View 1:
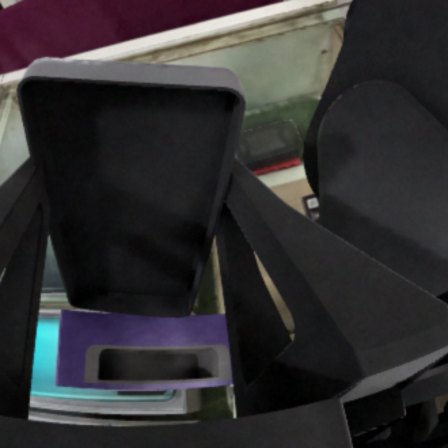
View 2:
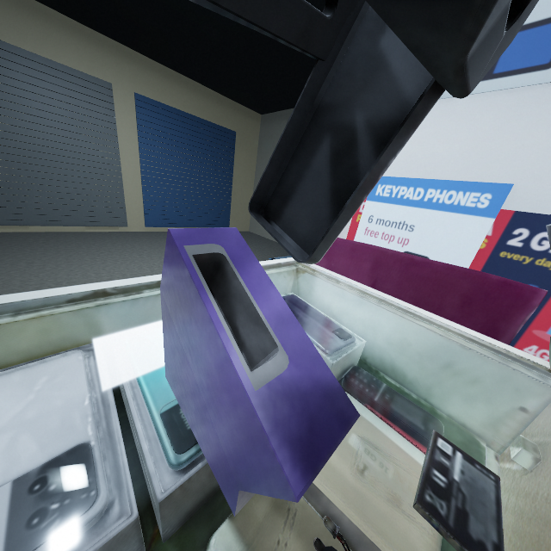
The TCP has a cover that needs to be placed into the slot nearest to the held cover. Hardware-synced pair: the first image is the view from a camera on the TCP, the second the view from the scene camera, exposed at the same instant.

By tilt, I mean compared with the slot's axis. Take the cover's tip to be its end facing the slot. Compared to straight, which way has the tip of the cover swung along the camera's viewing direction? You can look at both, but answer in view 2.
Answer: Toward the camera
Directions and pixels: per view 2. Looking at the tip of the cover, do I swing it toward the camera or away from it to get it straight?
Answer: Away
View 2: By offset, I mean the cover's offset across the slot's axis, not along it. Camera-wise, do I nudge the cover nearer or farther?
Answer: nearer
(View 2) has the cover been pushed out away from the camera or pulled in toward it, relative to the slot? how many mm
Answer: pushed out away from the camera, 29.6 mm
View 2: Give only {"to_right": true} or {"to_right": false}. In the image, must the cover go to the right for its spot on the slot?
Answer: {"to_right": false}
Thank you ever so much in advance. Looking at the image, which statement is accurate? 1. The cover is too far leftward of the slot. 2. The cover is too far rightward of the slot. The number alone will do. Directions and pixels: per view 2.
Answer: 2
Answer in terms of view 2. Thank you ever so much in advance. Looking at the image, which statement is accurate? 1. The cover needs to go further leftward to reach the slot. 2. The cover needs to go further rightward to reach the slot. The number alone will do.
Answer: 1
